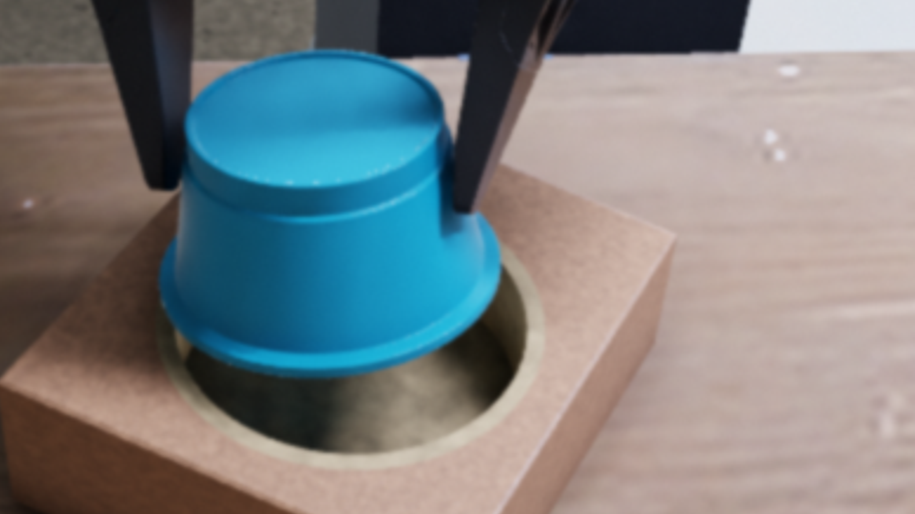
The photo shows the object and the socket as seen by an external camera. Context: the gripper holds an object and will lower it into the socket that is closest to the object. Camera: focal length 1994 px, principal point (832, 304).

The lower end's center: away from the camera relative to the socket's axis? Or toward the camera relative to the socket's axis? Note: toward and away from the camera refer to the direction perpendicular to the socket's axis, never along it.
away
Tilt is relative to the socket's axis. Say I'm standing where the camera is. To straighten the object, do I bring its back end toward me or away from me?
Toward
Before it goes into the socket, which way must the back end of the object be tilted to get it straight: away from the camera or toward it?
The back end must be tilted 10° toward the camera.
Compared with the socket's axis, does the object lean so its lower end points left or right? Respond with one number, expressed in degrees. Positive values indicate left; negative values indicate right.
-7
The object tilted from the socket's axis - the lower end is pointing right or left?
right
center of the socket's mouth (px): (355, 319)
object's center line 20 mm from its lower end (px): (325, 200)
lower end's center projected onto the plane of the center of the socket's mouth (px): (332, 295)
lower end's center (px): (333, 272)
